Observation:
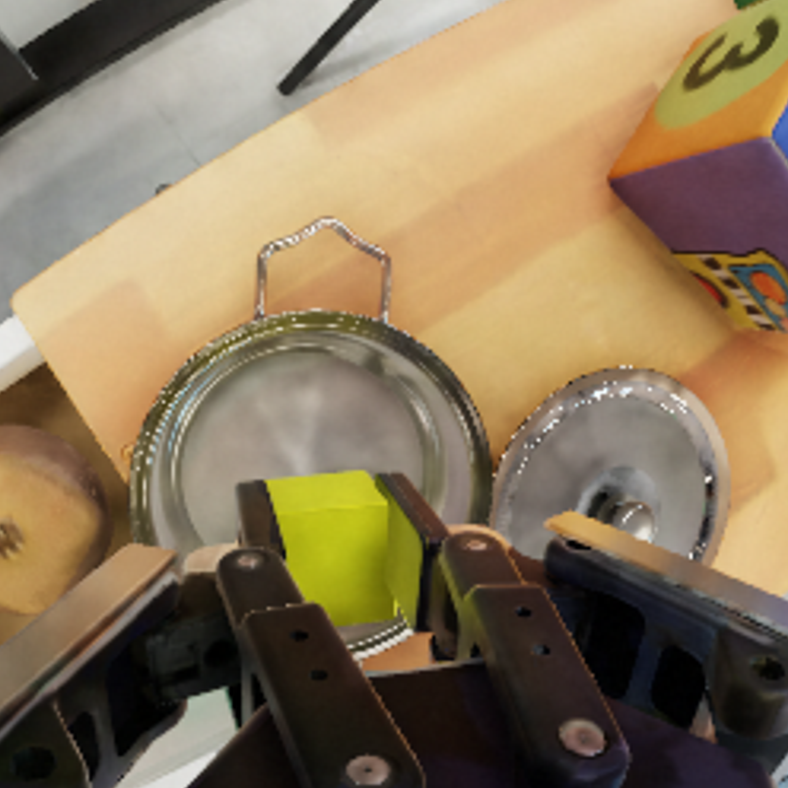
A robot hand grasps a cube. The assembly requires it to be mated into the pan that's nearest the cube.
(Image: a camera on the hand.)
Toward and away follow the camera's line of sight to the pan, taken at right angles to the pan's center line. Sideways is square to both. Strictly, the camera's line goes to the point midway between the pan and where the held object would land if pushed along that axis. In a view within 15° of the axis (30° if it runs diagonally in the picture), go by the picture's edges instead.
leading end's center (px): x=312, y=529
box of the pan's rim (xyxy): [134, 316, 486, 662]
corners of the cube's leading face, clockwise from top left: x=251, y=480, x=366, y=468, x=368, y=574, x=258, y=586
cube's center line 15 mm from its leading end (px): x=322, y=551
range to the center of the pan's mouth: 19.7 cm

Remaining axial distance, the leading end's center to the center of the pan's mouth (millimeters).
Hard to tell from this far: probably 3 to 24 mm. A closer look would settle it.
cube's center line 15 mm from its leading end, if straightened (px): x=320, y=547
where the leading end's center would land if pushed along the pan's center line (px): x=307, y=518
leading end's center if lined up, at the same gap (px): x=321, y=509

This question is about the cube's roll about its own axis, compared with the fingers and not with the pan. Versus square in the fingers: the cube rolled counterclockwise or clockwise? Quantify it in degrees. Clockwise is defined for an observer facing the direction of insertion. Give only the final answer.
2.2° counterclockwise

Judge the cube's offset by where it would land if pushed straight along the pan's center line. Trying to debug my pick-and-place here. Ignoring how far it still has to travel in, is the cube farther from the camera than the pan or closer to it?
Farther

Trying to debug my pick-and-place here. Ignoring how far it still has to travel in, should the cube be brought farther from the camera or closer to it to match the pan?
Closer
